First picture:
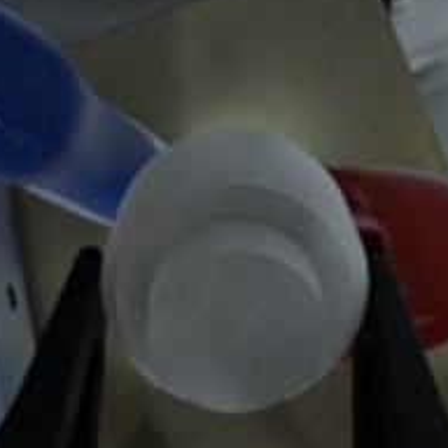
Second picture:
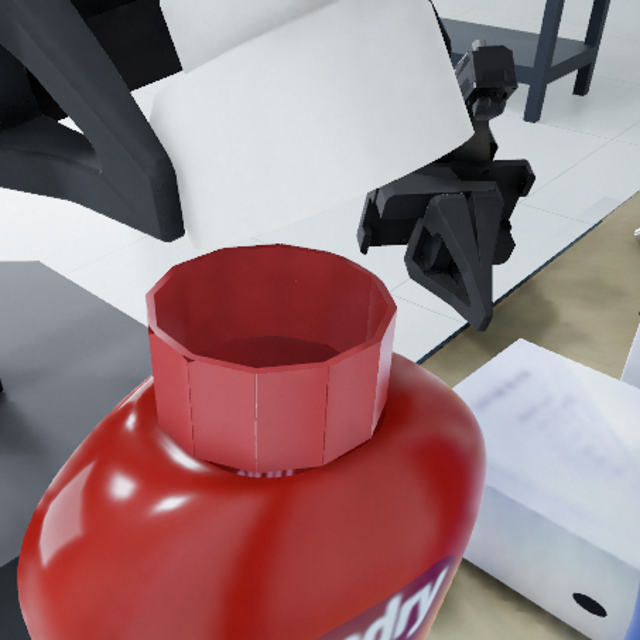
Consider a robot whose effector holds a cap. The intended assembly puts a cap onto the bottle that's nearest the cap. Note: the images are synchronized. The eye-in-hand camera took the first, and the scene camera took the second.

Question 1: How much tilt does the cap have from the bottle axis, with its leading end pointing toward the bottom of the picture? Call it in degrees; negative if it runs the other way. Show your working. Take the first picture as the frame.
Leading end at x=233, y=251
30 mm back along its center line: x=234, y=326
If it were straight, that would be at x=199, y=235
The difference has a component of 89.8 px toward the bottom of the picture
At about 6.66 px/mm, that's 89.8 / 6.66 = 13.5 mm
Its tail end leans asin(13.5 / 30) = 27° that way, so its leading end points toward the top of the picture
=> -27

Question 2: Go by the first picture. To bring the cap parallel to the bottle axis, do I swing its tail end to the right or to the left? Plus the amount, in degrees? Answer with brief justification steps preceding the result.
Leading end at x=233, y=251
30 mm back along its center line: x=234, y=326
If it were straight, that would be at x=199, y=235
The difference has a component of 30.6 px to the right
At about 6.68 px/mm, that's 30.6 / 6.68 = 4.6 mm
Its tail end leans asin(4.6 / 30) = 9° that way, so its leading end points to the left
=> 9 degrees left

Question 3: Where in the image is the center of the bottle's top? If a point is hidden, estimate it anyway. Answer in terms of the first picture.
x=297, y=256

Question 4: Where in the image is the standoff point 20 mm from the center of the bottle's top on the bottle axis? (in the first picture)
x=288, y=249

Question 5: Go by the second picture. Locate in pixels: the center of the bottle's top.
x=269, y=299

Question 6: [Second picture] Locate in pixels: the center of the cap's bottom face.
x=326, y=190

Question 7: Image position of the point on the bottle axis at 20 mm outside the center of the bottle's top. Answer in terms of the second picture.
x=268, y=181

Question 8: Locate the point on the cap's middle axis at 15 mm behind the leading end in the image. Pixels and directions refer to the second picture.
x=291, y=93

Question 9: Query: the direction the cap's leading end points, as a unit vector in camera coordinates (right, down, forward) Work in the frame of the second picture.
[0.38, 0.87, 0.31]

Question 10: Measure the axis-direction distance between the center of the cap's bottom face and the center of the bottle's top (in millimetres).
16.2

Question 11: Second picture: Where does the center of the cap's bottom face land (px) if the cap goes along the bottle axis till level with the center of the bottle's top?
x=322, y=282

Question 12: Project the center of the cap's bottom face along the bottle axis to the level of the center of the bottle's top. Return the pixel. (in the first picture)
x=246, y=257
